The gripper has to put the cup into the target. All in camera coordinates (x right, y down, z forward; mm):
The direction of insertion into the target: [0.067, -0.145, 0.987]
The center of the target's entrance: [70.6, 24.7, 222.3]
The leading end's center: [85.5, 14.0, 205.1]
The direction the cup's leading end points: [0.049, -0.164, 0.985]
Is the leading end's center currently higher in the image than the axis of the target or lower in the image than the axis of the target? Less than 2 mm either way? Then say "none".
Higher
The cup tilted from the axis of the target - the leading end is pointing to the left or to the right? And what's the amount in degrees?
Left, 1.1°
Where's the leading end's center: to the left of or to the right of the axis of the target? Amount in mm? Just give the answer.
Right, 15.9 mm
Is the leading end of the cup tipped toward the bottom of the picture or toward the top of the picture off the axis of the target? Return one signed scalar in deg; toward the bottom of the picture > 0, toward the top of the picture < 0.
-1.1
